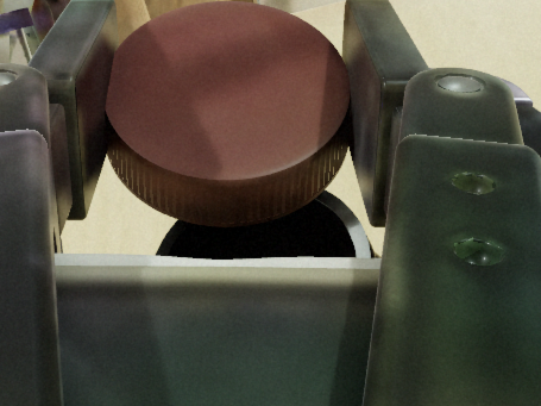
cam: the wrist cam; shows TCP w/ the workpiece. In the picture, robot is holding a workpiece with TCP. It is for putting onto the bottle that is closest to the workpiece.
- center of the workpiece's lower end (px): [226, 123]
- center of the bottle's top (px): [256, 263]
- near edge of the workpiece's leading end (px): [258, 224]
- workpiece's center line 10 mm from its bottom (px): [226, 82]
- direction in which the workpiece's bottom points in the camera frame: [0.01, 0.71, 0.71]
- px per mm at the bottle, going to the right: 6.5
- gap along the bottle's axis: 8.9 mm
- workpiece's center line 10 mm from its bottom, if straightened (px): [211, 80]
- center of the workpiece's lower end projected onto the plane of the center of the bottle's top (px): [238, 159]
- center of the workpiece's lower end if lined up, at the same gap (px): [243, 227]
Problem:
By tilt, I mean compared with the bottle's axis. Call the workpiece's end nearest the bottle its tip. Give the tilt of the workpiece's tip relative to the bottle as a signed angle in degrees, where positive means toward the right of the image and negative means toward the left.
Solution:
-11.6°
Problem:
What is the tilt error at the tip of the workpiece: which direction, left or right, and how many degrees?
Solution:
Left, 11.6°
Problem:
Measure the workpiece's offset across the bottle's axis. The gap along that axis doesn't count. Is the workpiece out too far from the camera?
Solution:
Yes
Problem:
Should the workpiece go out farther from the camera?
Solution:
No
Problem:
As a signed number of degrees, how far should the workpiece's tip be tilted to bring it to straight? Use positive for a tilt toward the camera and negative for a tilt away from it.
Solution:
+8.6°
